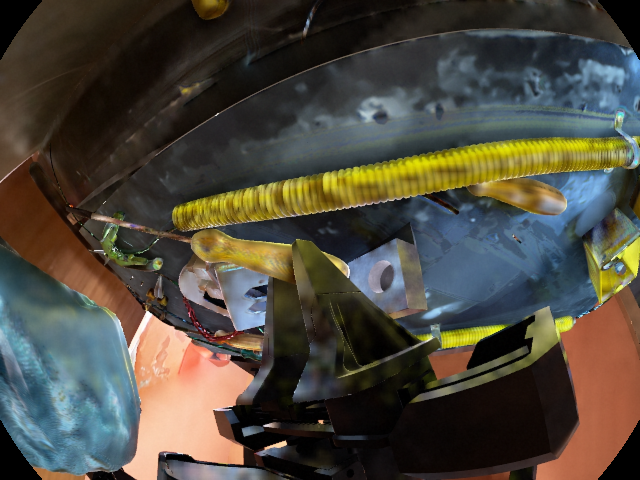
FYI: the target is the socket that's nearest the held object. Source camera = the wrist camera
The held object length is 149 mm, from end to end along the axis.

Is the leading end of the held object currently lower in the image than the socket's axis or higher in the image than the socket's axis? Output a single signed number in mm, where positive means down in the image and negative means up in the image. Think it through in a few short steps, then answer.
Leading end at [344, 274], socket at [380, 276]
Gap along the axis ≈ 29.2 mm
Pushed straight in, it lands at [376, 280]
Its miss has a component of 4.9 px down in the image
Scale that way ≈ 1.51 px/mm
Offset = 4.9 / 1.51 = 3.2 mm
So: 3.2
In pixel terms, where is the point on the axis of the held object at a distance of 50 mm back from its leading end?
[266, 259]
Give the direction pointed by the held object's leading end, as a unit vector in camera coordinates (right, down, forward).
[0.81, 0.22, 0.55]
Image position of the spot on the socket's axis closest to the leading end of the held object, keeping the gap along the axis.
[348, 269]
